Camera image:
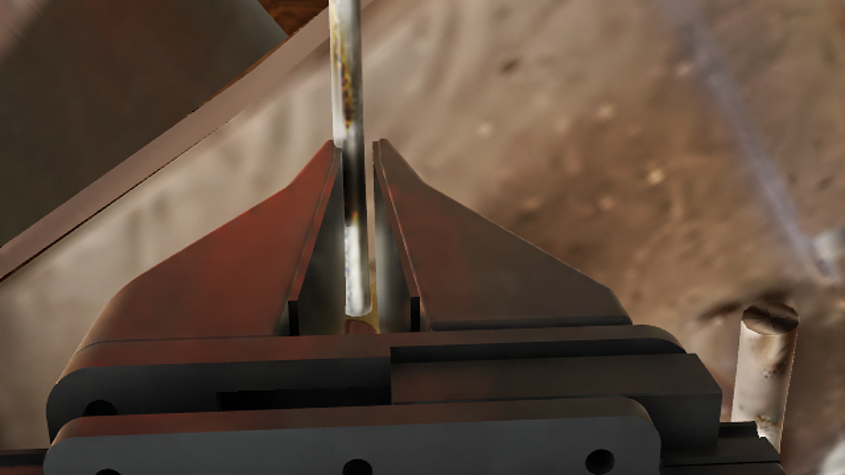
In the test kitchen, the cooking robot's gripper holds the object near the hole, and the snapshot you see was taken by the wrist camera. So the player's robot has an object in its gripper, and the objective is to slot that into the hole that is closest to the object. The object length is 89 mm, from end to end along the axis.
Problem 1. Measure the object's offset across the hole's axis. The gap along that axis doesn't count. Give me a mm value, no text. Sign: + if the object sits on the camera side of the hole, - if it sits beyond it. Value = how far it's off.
-5.1

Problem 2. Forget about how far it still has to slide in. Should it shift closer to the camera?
Yes

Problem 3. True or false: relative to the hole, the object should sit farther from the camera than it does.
False

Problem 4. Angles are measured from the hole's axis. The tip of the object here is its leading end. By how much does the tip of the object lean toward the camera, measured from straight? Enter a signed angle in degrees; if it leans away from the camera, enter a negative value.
2°

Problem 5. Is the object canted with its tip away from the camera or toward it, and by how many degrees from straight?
Tip toward the camera, 2°

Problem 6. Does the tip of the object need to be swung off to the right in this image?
No.
